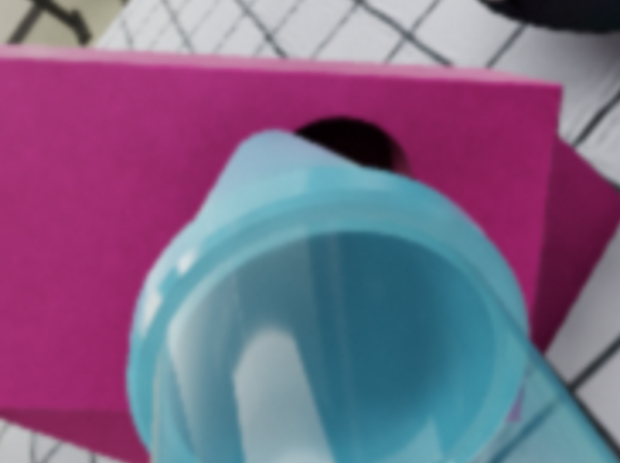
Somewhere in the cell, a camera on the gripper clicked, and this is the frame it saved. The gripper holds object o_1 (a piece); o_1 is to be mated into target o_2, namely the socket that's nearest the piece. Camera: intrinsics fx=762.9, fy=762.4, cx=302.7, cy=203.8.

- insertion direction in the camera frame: [-0.05, -0.23, 0.97]
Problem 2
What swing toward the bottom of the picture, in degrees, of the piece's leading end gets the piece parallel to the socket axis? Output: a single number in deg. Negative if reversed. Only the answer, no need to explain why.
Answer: 11
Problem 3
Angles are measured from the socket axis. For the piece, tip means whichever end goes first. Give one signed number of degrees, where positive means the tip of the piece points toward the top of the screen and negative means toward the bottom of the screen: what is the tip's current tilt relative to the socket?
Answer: 11
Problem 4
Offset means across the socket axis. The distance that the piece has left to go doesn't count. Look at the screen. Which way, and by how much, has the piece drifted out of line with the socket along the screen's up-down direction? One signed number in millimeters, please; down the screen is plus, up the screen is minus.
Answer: -4 mm
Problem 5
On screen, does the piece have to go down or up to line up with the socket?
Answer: Down
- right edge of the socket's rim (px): (414, 191)
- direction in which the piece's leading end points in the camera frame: [-0.15, -0.41, 0.90]
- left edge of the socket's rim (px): (263, 193)
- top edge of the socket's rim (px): (340, 116)
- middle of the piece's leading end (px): (272, 169)
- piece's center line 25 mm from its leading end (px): (298, 256)
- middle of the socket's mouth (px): (339, 192)
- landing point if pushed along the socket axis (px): (272, 166)
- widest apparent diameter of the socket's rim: 152 px
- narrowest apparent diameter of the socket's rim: 146 px
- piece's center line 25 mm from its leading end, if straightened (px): (274, 215)
